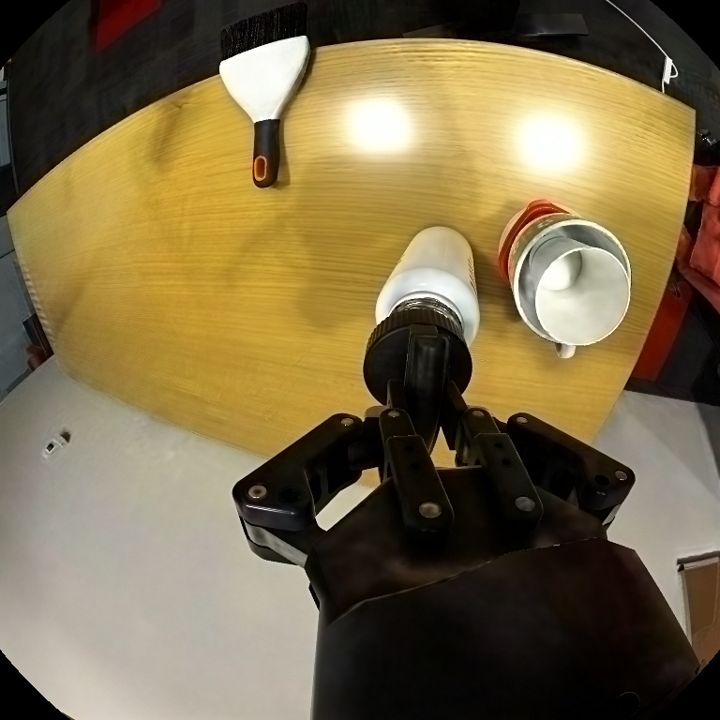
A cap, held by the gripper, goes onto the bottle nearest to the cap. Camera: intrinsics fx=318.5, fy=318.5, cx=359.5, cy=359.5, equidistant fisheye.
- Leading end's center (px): (416, 354)
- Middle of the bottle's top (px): (421, 341)
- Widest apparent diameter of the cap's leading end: 100 px
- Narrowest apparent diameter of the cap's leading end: 86 px
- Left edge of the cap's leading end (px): (366, 346)
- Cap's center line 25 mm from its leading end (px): (418, 376)
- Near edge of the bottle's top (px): (430, 307)
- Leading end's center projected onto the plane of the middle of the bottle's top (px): (421, 333)

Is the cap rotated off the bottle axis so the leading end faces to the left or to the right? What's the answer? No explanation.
Left

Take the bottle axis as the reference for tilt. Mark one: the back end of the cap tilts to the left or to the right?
right

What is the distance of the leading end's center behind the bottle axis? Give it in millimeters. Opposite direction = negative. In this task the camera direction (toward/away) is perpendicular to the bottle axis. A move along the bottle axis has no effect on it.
-7

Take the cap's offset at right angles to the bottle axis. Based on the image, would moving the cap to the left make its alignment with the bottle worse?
Yes

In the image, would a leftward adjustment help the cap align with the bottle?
No

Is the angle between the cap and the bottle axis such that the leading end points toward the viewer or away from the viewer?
Away

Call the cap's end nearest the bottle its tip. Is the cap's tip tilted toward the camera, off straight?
No.
